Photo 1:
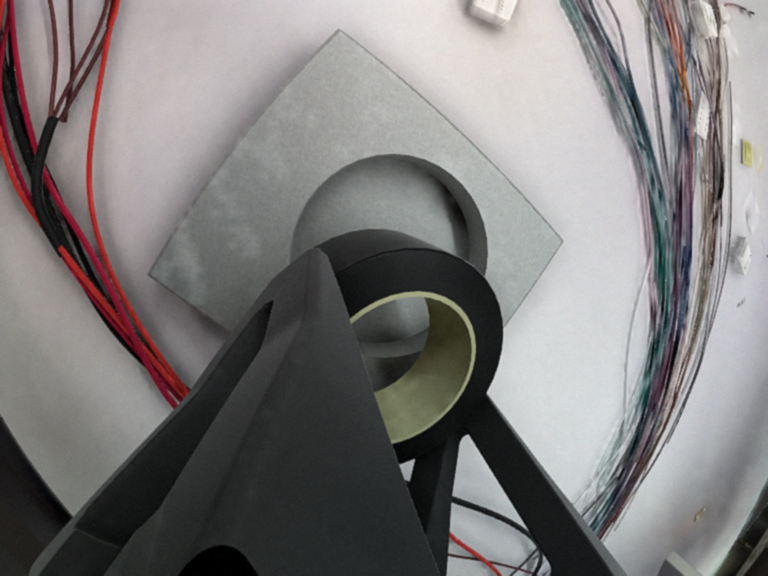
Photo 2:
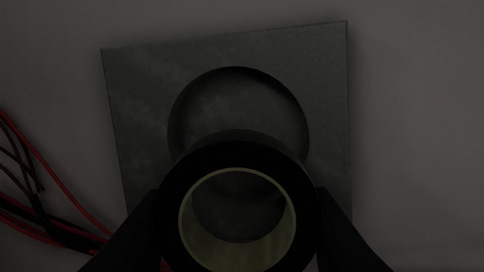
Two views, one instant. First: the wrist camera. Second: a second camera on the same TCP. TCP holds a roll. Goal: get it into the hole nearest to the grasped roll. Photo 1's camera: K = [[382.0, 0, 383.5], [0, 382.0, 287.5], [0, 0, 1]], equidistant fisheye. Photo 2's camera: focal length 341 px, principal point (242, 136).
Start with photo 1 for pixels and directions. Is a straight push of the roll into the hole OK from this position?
Not yet. Tilt the roll's rear end 9 degrees left and 7 degrees up in the image, pivoting on its leading end. Move the roll 0.0115 m right and 0.0182 m up in the image. Then slide it straight in.
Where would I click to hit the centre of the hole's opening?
(396, 259)
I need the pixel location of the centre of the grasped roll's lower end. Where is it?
(367, 336)
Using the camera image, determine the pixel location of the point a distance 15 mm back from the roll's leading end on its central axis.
(391, 363)
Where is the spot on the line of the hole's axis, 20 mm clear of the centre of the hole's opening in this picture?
(419, 271)
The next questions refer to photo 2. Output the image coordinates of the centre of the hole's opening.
(235, 140)
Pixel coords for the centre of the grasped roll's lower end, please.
(238, 200)
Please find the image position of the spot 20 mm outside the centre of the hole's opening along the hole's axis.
(222, 152)
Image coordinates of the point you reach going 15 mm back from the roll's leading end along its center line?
(237, 216)
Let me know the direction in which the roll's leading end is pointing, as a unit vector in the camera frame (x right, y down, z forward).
[0.02, -0.20, 0.98]
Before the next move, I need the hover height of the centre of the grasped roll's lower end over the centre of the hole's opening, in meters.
0.0125
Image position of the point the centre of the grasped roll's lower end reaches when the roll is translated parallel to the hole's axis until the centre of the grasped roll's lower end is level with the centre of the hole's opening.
(245, 188)
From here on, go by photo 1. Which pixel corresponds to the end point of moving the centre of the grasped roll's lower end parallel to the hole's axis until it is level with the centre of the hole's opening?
(358, 322)
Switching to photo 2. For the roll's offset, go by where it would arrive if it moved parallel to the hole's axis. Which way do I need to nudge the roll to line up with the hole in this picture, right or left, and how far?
Left, 4.3 mm
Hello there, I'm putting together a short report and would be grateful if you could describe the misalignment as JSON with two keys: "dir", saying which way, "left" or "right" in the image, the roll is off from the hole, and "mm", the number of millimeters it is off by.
{"dir": "right", "mm": 4.3}
